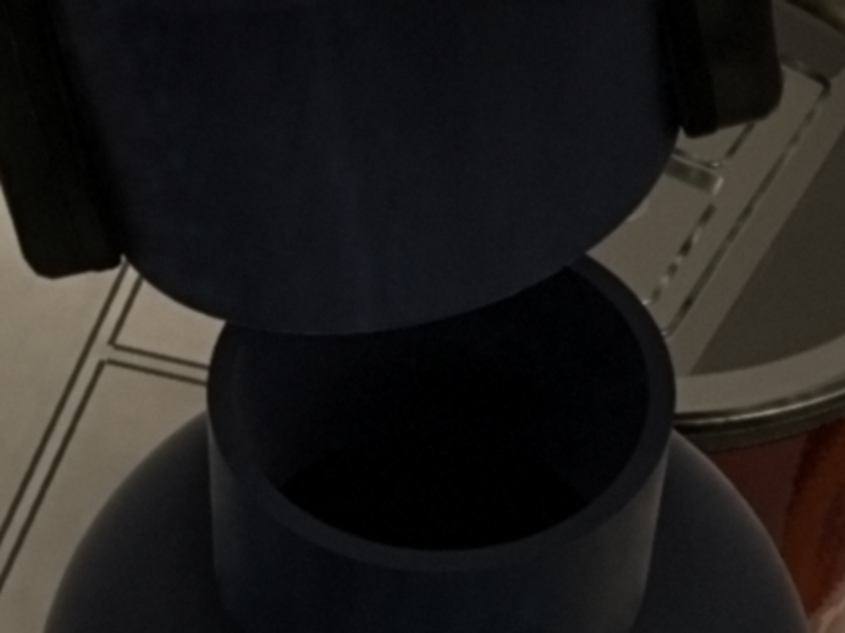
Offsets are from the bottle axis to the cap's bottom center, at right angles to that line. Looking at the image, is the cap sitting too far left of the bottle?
Yes
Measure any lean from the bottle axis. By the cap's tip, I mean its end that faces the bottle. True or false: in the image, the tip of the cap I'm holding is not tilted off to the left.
True
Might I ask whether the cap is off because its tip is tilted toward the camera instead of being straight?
Yes
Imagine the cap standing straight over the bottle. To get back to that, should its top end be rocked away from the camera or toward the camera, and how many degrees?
Toward the camera, 9 degrees.
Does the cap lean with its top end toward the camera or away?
away
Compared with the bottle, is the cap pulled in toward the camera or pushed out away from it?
Pushed out
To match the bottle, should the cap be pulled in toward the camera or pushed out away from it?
Pulled in
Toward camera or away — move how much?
4 mm toward the camera.
